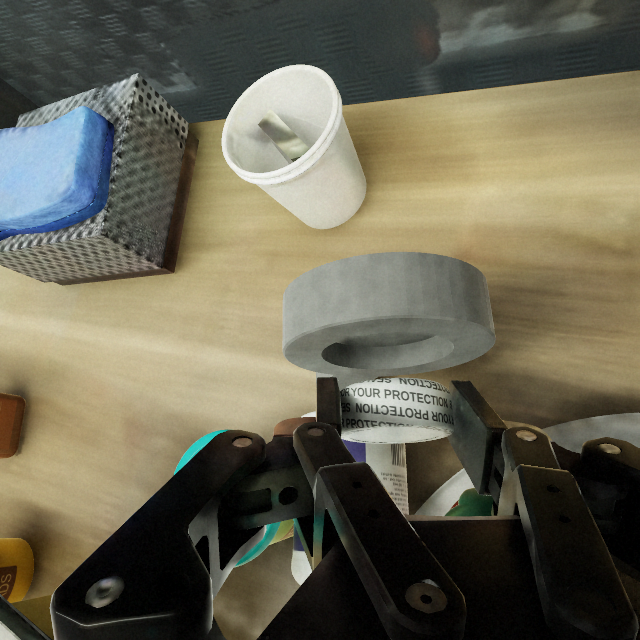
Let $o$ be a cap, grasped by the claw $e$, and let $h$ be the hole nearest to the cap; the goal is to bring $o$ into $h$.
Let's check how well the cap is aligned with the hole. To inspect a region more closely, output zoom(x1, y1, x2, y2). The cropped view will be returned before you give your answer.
zoom(230, 210, 500, 480)
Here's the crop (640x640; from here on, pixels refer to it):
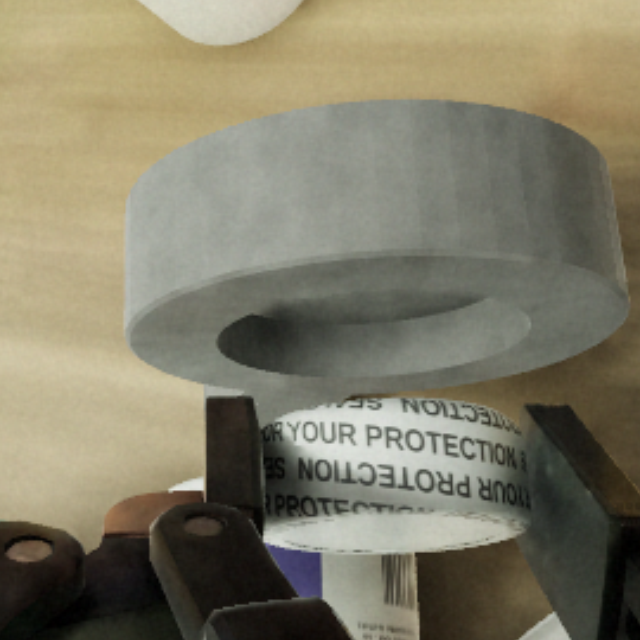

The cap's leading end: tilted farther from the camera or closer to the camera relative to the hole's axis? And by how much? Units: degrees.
Farther, 3°

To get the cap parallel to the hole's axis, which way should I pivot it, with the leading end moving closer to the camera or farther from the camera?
Closer

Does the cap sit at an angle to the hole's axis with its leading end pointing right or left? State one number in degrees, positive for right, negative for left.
0

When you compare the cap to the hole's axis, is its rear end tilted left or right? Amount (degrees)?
0°

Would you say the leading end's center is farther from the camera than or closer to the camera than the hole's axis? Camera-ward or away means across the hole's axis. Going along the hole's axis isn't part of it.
Farther

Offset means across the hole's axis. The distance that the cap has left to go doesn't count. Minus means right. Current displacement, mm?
-0.9 mm
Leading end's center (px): [383, 430]
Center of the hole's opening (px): [371, 339]
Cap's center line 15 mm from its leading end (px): [390, 533]
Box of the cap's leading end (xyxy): [252, 394, 518, 460]
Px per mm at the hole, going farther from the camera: 1.8
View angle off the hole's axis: 74°
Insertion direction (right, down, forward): [-0.02, -0.94, 0.34]
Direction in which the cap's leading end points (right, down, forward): [-0.01, -0.92, 0.39]
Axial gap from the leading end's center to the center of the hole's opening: 12.4 mm
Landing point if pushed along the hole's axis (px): [377, 349]
